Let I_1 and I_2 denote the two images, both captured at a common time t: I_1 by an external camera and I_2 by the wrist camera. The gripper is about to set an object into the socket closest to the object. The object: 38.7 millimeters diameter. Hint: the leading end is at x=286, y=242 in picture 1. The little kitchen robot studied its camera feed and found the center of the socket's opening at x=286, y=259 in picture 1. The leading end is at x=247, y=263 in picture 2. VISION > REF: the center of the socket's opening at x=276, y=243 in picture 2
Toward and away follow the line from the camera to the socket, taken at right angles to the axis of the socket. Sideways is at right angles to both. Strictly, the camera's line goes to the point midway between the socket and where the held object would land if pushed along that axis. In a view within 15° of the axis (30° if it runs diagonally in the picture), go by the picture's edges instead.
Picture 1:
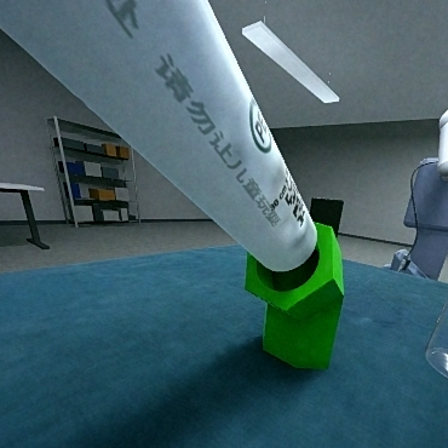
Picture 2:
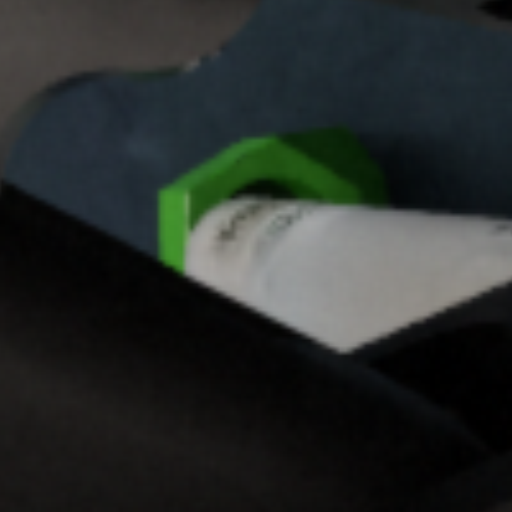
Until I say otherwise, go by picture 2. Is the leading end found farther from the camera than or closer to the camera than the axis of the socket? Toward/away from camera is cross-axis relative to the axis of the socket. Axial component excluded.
Closer

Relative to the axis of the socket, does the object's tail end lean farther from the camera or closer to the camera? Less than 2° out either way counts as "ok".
ok

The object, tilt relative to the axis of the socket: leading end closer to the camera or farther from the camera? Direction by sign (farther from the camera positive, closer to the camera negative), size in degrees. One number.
+1

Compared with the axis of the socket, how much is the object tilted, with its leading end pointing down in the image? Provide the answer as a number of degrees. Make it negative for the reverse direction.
-1
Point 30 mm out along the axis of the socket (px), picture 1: x=263, y=233
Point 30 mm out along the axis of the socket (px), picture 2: x=311, y=249
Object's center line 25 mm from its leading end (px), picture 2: x=272, y=270
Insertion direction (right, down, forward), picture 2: [-0.30, -0.06, 0.95]
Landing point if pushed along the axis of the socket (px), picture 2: x=246, y=263
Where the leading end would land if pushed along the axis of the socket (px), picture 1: x=286, y=243
